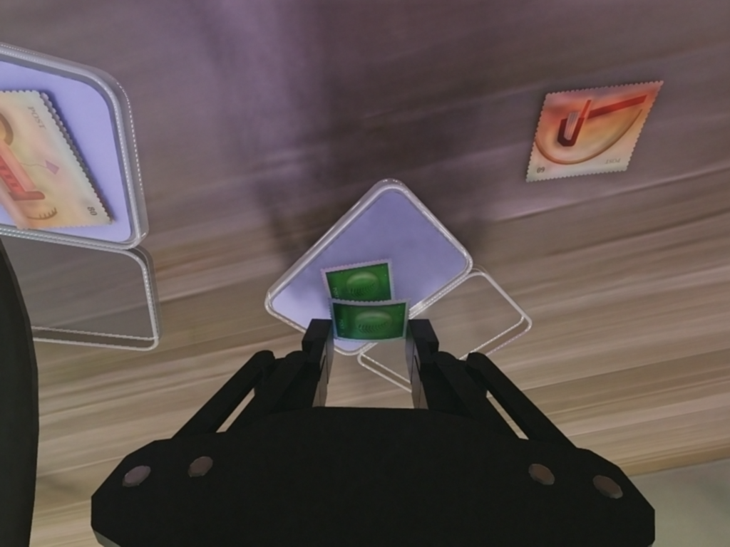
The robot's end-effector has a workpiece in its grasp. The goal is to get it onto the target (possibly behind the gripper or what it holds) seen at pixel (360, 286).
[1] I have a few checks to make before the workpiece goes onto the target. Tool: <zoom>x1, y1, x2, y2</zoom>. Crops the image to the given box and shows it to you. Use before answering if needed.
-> <zoom>270, 230, 450, 410</zoom>
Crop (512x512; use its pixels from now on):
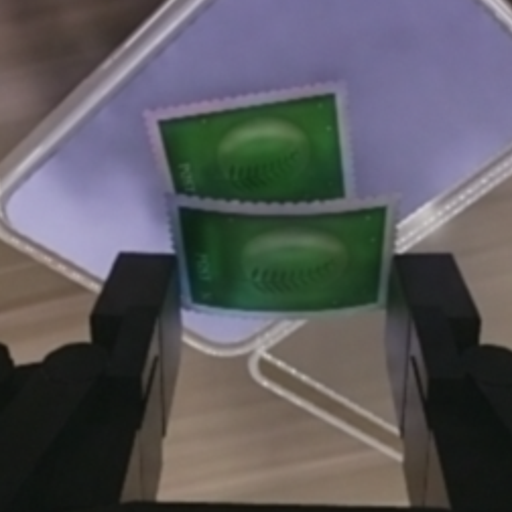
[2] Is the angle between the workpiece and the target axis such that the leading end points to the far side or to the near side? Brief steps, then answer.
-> If it were straight, the workpiece would be seen about 45° from end-on
It's seen about 51° from end-on
Its back end leans 51 - 45 = 6° to the far side, so its leading end points to the near side
=> near side
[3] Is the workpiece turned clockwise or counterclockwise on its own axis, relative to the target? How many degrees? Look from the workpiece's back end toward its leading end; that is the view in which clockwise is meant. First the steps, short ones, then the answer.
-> Across its leading end, its midline runs from (172, 253) to (395, 252)
Matched to the target, that would run from (174, 259) to (395, 245)
So it's rolled about 5° clockwise
=> 5° clockwise
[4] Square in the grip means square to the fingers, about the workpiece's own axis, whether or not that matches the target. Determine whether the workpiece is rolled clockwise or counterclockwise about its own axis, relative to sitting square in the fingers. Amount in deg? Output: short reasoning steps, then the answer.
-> Across its leading end, its midline runs from (172, 253) to (395, 252)
Square in the fingers, that would run from (172, 252) to (395, 253)
So it's rolled about 1° counterclockwise
=> 1° counterclockwise
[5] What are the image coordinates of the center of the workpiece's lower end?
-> (283, 252)
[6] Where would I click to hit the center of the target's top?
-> (256, 160)
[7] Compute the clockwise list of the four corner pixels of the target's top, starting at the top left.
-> (141, 110), (347, 78), (358, 205), (174, 233)
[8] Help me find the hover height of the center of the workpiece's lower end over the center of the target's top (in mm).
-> 20.3
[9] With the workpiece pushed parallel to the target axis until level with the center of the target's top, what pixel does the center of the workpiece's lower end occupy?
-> (270, 159)
